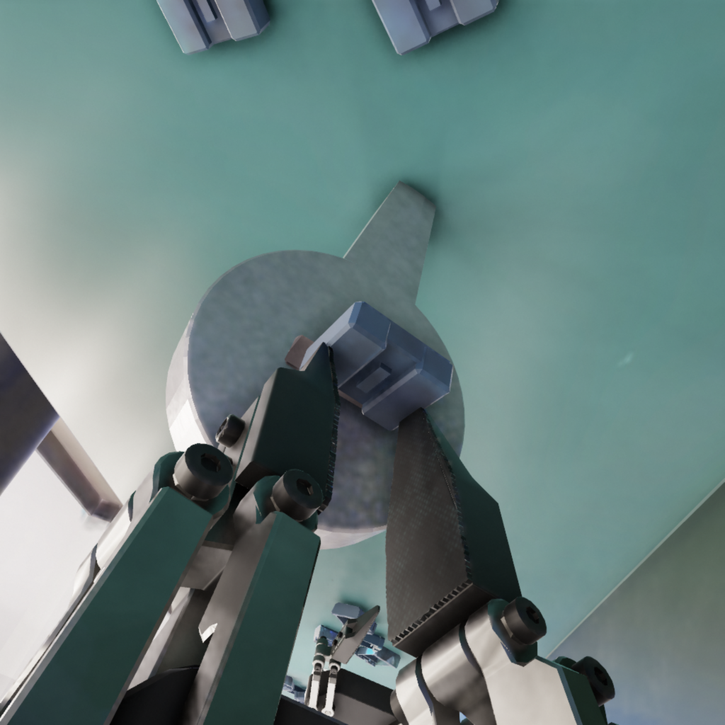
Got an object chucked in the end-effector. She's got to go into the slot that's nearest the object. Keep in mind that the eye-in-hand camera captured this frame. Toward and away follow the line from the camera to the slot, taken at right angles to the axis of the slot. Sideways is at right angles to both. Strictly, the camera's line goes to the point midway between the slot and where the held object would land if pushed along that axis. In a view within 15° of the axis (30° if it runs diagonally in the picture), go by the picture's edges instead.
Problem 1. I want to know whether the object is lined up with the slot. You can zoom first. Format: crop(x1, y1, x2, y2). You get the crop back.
crop(230, 280, 450, 500)
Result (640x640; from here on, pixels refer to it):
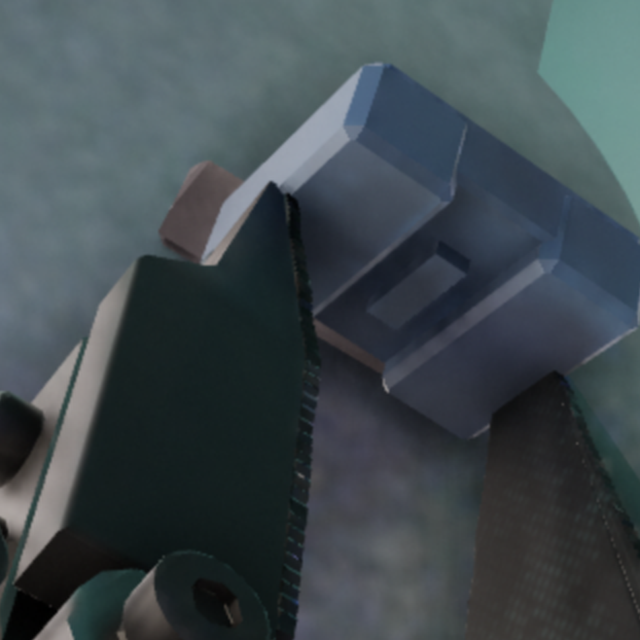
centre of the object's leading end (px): [345, 323]
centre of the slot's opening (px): [320, 281]
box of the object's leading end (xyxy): [189, 196, 485, 449]
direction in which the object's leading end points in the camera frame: [-0.57, 0.48, 0.67]
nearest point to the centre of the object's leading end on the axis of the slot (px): [334, 267]
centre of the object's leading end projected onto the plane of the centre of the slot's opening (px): [329, 337]
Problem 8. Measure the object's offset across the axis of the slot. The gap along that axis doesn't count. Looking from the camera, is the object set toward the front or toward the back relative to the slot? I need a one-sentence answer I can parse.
It is set toward the front.
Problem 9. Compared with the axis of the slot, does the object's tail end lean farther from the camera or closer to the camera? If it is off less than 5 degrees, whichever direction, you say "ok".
farther
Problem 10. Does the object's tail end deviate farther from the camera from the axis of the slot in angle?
yes
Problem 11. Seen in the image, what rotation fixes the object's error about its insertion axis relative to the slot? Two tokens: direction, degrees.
clockwise 2
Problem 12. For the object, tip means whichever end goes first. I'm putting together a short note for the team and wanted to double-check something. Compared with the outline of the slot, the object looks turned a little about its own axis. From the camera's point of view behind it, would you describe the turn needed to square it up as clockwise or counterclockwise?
Clockwise
